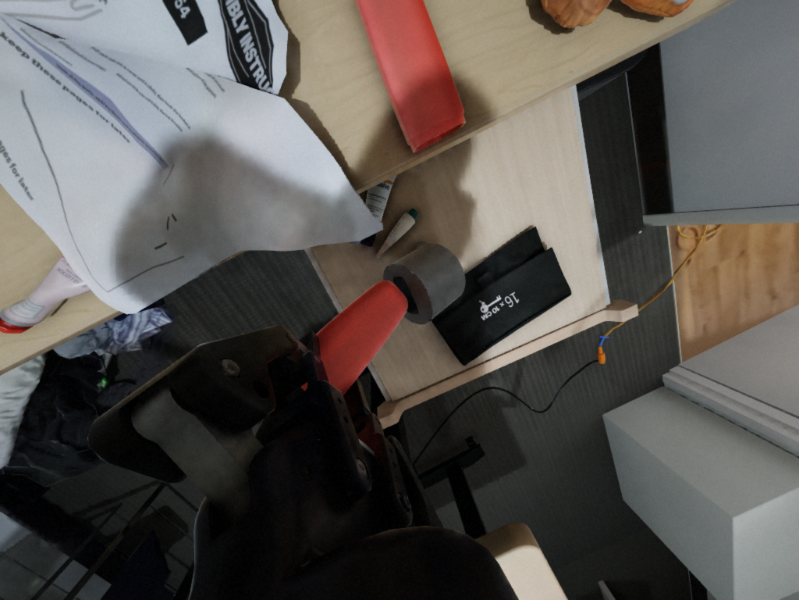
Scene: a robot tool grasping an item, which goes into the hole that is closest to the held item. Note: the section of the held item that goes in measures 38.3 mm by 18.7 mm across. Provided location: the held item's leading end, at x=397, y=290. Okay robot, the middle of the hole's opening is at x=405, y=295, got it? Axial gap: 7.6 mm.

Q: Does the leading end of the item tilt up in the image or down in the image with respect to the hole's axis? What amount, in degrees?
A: up, 12°

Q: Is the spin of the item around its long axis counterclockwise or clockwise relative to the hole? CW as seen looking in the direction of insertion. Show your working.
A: Across its leading end, its midline runs from x=389, y=281 to x=404, y=298
Matched to the hole, that would run from x=391, y=281 to x=403, y=299
So it's rolled about 14° counterclockwise
=> counterclockwise

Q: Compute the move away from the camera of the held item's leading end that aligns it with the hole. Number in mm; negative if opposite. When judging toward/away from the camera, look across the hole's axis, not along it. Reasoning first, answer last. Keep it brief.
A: Leading end at x=397, y=290, hole at x=405, y=295
Gap along the axis ≈ 7.6 mm
Pushed straight in, it lands at x=403, y=286
Its miss has a component of 3.3 px toward the camera
Scale that way ≈ 0.57 px/mm
Offset = 3.3 / 0.57 = 5.8 mm
=> 5.8

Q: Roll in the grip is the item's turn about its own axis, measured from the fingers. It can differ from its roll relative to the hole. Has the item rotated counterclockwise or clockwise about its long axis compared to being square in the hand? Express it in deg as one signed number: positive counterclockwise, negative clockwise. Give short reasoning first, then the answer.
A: Across its leading end, its midline runs from x=389, y=281 to x=404, y=298
Square in the fingers, that would run from x=391, y=281 to x=403, y=299
So it's rolled about 15° counterclockwise
=> 15

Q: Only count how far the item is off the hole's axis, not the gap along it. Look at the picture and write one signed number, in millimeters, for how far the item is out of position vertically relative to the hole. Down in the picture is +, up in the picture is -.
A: -8.4 mm

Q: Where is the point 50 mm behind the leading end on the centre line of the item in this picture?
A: x=360, y=330

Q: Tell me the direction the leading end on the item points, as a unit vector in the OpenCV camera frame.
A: [0.58, -0.65, 0.49]

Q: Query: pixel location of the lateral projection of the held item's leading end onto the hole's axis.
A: x=399, y=299
